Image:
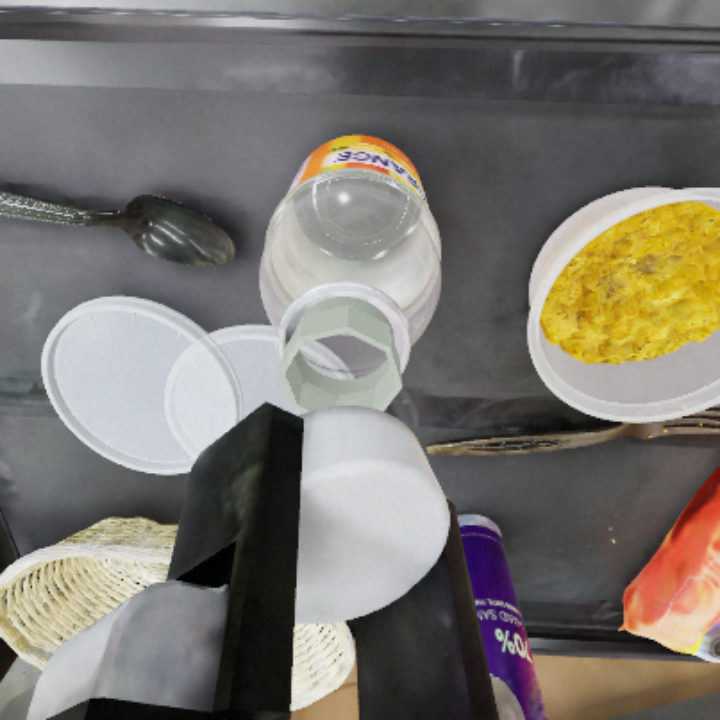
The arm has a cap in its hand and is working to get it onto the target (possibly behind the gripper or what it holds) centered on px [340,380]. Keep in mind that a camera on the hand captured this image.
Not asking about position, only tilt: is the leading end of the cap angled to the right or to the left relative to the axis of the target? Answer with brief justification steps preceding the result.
Leading end at (330, 485)
10 mm back along its center line: (344, 531)
If it were straight, that would be at (326, 535)
The difference has a component of 17.1 px to the right
At about 6.28 px/mm, that's 17.1 / 6.28 = 2.7 mm
Its tail end leans asin(2.7 / 10) = 16° that way, so its leading end points to the left
=> Left

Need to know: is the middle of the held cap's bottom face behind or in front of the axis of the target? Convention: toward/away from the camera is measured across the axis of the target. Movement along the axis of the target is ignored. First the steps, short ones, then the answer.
Leading end at (330, 485), target at (340, 380)
Gap along the axis ≈ 32.1 mm
Pushed straight on, it lands at (340, 374)
Its miss has a component of 5.9 px toward the viewer
Scale that way ≈ 3.46 px/mm
Offset = 5.9 / 3.46 = 1.7 mm
=> In front

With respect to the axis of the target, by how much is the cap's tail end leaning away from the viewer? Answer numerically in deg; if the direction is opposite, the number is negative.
-4
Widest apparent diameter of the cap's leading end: 198 px
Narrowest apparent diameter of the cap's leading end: 143 px
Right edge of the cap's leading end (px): (422, 473)
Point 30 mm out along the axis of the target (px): (331, 482)
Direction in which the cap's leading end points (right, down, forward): [-0.24, -0.40, 0.89]
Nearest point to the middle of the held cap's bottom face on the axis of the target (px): (330, 491)
